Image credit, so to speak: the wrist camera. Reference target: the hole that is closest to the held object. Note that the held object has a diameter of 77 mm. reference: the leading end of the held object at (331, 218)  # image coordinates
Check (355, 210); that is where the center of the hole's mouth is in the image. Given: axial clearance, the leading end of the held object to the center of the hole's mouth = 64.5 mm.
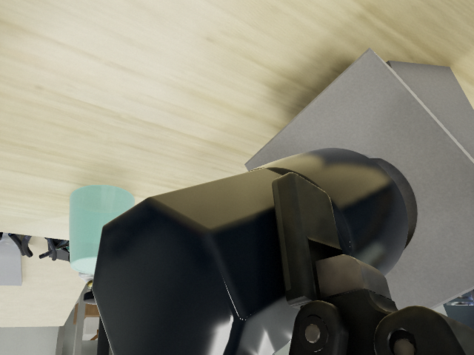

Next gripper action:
Swing the held object's rear end 7° up in the image and 2° farther from the camera, pivoting on its leading end. Move the held object 3.4 mm up in the image and 9.7 mm farther from the camera. Then slide it straight in.
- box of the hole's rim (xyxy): [304, 154, 417, 268]
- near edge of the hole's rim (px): (416, 203)
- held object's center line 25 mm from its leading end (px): (314, 227)
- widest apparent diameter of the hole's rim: 116 px
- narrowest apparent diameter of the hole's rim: 111 px
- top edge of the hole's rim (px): (347, 154)
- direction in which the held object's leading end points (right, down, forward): [0.56, -0.07, 0.83]
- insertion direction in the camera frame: [0.61, 0.04, 0.79]
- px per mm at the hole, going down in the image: 1.4
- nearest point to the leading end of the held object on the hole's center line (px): (314, 214)
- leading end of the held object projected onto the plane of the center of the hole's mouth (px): (370, 214)
